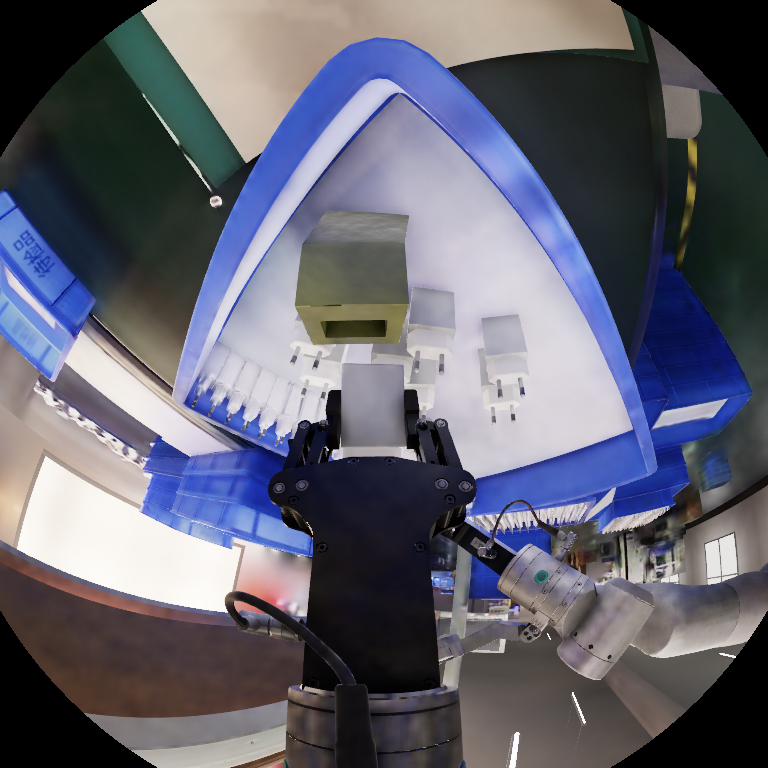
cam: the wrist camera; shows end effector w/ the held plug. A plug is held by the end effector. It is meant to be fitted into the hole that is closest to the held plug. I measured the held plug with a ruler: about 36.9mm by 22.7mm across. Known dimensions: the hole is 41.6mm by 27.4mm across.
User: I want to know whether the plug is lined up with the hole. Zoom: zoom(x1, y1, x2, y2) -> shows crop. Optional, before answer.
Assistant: zoom(290, 250, 530, 490)
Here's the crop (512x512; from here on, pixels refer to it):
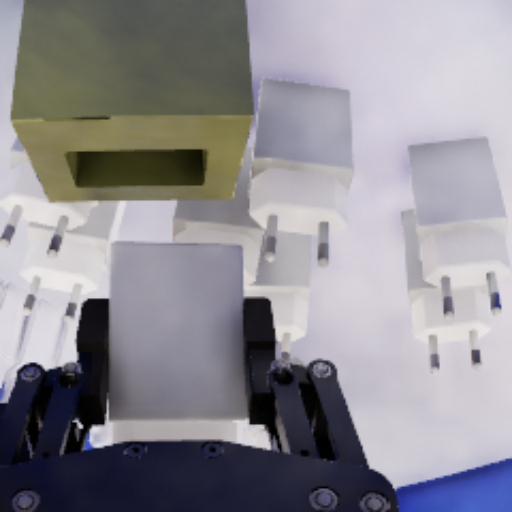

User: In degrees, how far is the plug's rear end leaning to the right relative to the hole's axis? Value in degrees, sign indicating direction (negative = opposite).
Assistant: -1

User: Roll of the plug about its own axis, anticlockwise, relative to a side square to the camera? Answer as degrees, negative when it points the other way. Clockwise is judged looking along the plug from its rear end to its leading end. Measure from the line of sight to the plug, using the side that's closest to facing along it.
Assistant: -6

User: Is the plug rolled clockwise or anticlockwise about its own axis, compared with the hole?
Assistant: clockwise

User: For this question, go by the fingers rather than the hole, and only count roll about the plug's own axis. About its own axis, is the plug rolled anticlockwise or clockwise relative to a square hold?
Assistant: clockwise
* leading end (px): (173, 253)
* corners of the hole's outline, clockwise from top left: (63, 151), (208, 149), (203, 185), (76, 187)
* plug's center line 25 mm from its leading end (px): (174, 338)
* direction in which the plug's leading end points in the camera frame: [-0.01, -0.97, 0.23]
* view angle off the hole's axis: 66 deg
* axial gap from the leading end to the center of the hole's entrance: 26.9 mm
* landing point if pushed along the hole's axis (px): (172, 168)
